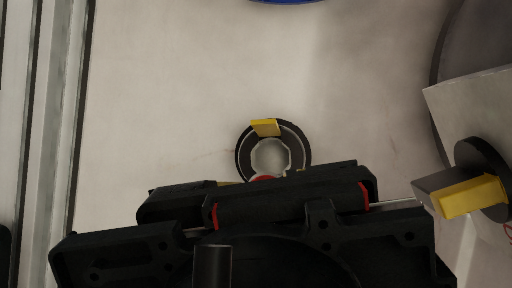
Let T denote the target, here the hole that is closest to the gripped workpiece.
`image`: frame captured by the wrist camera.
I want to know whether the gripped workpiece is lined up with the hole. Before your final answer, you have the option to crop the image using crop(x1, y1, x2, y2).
crop(190, 90, 350, 250)
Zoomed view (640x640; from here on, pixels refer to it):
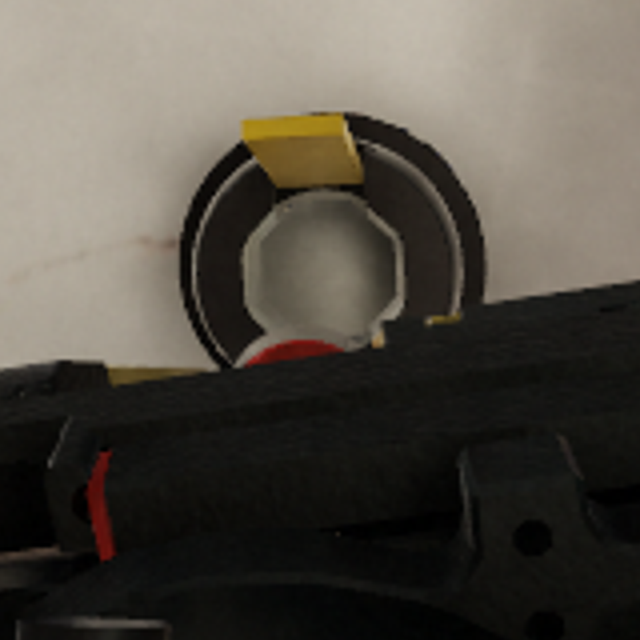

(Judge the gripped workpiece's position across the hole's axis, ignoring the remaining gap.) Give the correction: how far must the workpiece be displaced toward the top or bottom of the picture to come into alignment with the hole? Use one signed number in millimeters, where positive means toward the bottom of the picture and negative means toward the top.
-12.0 mm

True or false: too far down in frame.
True

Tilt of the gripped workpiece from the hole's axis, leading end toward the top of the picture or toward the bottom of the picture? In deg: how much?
Can't tell exactly from this view: somewhere between 38° up and 5° down. A closer look or another angle would help.
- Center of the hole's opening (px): (324,287)
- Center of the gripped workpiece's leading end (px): (305,399)
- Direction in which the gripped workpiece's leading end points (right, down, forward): [0.05, -0.22, 0.97]

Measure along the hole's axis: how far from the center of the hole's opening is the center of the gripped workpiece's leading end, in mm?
Hard to tell from nearly end-on: roughly 12 to 35 mm. A look from the side would settle it.
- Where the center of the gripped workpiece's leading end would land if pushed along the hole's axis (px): (324,361)
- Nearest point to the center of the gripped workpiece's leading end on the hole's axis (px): (304,313)
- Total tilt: 10°
